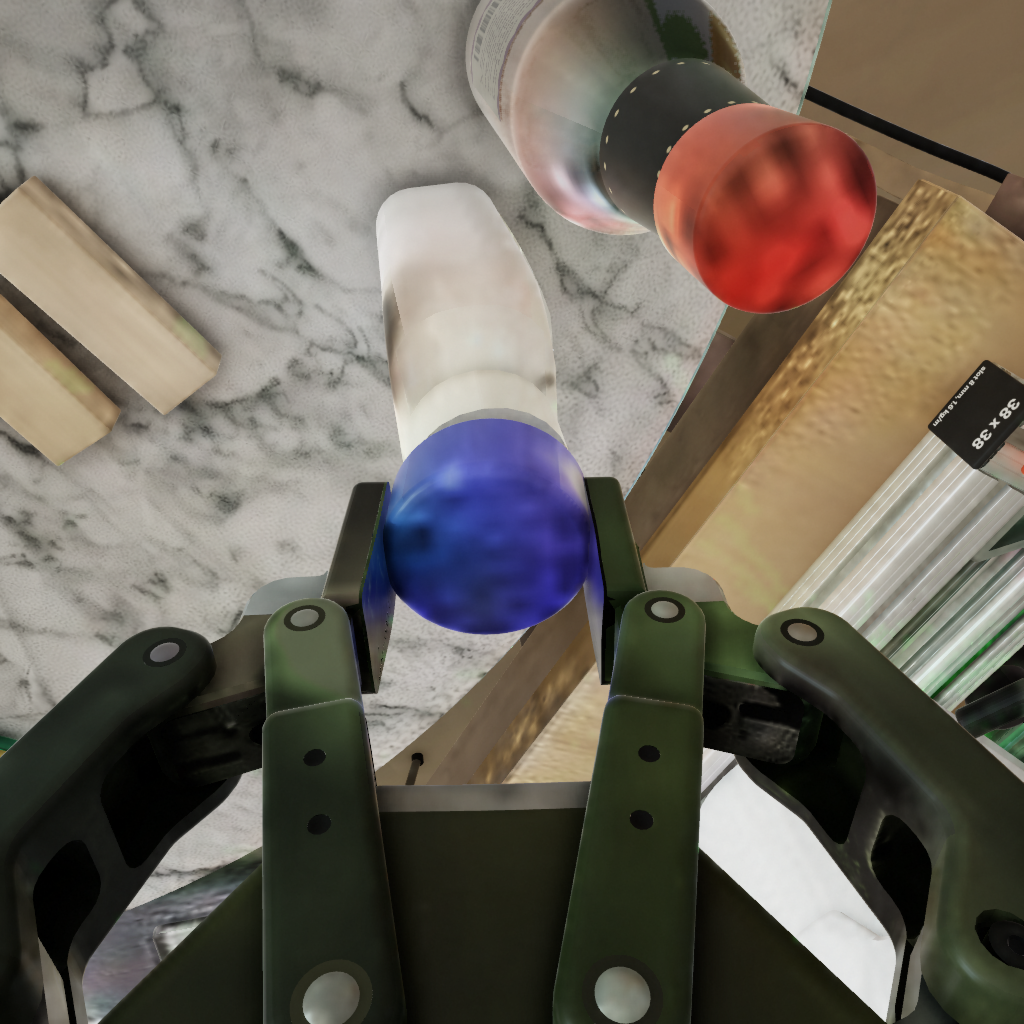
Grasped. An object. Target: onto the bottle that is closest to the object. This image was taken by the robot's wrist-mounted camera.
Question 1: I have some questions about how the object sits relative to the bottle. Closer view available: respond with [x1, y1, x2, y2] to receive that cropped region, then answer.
[250, 210, 600, 560]
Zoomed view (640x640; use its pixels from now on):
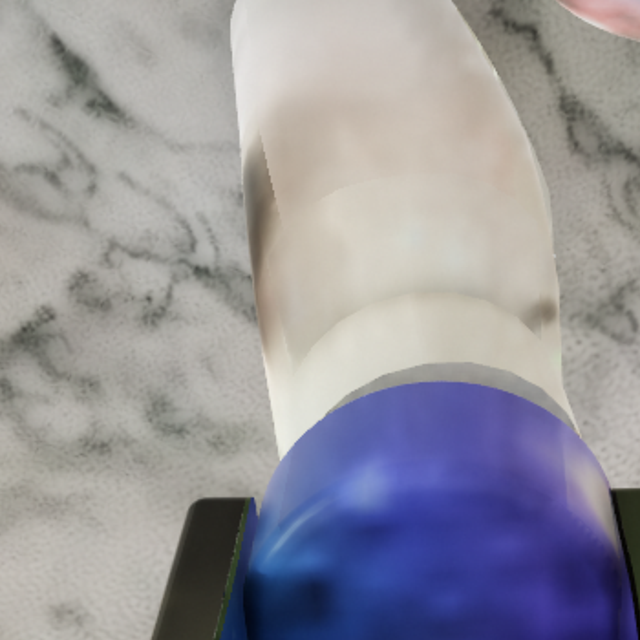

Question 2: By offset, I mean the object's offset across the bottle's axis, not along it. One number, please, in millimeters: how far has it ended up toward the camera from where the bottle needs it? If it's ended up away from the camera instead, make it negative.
+3 mm

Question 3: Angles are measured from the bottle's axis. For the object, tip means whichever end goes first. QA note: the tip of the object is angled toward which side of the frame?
Right

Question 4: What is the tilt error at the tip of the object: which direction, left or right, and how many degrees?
Right, 8°
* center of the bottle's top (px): x=438, y=500
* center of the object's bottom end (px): x=438, y=539
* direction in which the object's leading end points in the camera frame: [-0.02, -0.59, 0.81]
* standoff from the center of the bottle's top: 12 mm
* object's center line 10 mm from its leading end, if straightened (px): x=450, y=594
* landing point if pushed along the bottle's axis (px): x=424, y=479
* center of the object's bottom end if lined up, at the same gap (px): x=453, y=561
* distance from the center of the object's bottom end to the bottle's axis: 3 mm
